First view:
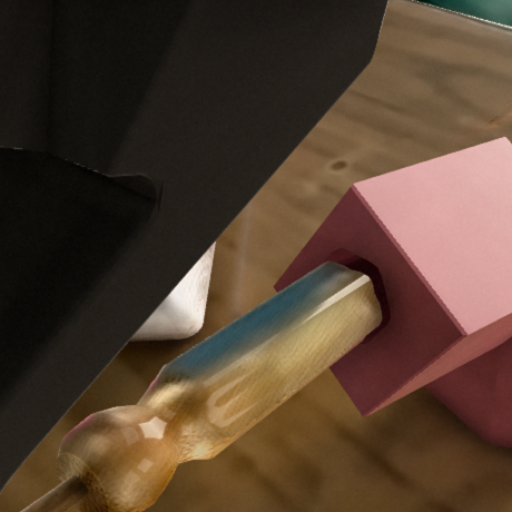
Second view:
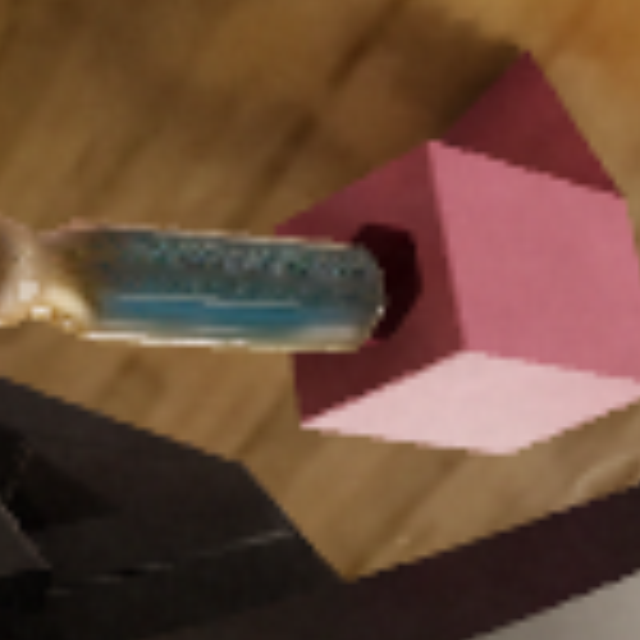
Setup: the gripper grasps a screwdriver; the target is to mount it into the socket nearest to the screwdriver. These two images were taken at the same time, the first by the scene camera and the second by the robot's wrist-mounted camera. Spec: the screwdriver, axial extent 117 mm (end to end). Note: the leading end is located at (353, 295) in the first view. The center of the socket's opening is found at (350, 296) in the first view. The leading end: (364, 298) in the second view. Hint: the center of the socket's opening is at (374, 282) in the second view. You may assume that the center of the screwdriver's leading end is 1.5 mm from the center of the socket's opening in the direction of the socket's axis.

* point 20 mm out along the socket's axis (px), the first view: (256, 335)
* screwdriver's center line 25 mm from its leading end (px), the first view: (252, 366)
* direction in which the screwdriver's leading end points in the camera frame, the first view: [0.68, -0.43, 0.59]
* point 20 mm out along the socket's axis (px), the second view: (251, 254)
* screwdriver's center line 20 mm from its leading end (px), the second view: (222, 289)
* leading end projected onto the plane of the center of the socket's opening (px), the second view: (373, 300)
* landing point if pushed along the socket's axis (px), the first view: (359, 292)
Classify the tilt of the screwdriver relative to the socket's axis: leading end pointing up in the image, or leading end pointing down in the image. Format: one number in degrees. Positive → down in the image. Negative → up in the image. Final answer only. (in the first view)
-9
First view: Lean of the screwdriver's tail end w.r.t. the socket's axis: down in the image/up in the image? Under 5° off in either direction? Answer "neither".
down
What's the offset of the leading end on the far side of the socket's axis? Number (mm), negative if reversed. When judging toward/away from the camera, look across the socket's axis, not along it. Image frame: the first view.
-2.1
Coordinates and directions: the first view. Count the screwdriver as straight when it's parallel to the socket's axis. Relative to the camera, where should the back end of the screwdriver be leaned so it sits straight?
Away from the camera
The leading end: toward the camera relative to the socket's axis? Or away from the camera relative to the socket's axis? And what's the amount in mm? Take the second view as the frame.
0.5 mm toward
